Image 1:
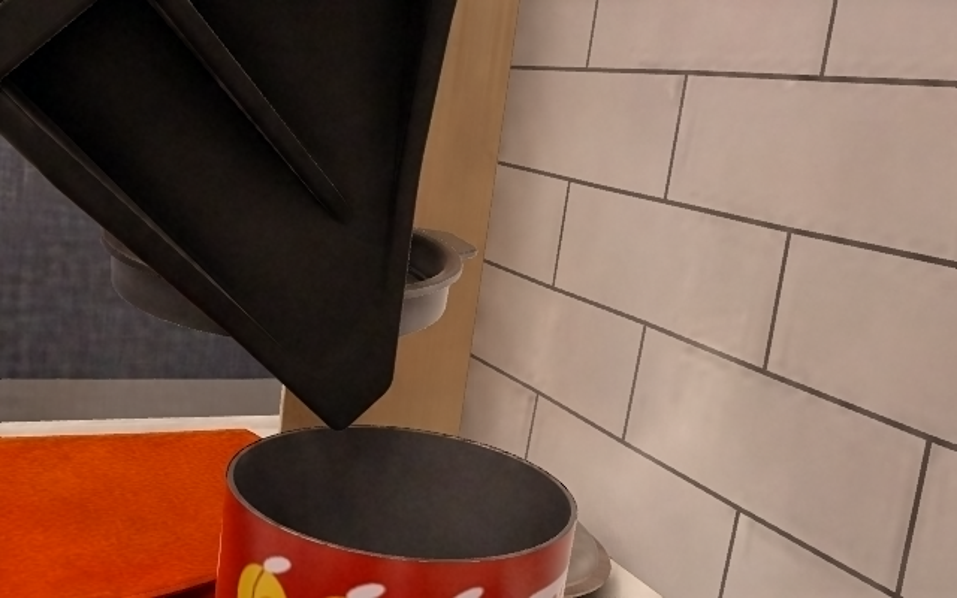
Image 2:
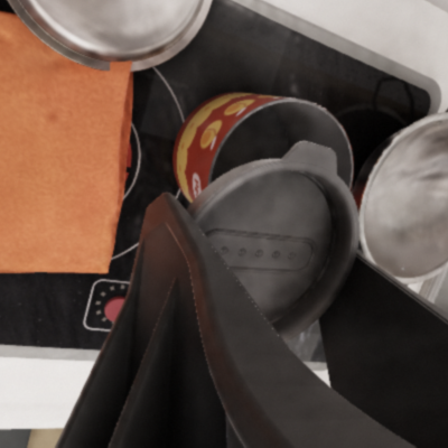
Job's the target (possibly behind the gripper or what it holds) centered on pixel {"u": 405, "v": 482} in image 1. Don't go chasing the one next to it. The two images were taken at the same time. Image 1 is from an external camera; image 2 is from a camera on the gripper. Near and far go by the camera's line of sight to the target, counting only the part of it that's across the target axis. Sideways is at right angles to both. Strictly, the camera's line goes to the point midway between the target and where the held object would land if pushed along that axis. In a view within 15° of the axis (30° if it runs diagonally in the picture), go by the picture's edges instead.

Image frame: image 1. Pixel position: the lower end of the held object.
[284, 289]

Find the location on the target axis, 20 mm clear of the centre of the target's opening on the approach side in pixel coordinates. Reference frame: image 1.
[419, 379]

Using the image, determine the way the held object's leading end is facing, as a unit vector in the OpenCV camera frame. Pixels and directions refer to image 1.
[-0.14, 0.95, 0.29]

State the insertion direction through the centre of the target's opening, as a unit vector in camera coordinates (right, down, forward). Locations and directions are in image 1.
[-0.14, 0.98, 0.17]

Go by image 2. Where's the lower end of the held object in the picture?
[257, 251]

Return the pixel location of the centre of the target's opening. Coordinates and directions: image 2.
[285, 182]

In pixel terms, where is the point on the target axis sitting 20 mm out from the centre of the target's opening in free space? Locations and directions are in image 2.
[312, 196]

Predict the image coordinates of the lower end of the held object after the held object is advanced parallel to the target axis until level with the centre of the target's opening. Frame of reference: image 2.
[222, 219]

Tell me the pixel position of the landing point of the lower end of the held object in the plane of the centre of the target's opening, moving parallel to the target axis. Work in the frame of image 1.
[267, 446]

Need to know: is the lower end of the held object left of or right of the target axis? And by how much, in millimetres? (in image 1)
Left, 26.7 mm

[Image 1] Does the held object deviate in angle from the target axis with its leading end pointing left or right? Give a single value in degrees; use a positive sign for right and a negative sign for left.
1

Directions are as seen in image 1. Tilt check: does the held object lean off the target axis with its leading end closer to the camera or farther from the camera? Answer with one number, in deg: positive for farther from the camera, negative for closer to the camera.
7

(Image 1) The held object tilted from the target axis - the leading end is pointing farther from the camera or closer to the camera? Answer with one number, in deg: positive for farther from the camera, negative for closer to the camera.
7

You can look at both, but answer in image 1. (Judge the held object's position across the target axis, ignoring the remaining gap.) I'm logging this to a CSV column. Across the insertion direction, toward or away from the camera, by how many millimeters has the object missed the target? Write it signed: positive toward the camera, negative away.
-11.7

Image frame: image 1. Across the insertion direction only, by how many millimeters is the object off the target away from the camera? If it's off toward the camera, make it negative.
+11.7 mm

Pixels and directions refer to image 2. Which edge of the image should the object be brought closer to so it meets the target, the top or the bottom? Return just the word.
top

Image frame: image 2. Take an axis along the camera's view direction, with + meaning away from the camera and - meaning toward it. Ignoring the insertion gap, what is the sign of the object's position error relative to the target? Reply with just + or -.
-

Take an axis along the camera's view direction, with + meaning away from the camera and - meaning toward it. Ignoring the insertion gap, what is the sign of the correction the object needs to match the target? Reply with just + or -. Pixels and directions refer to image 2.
+
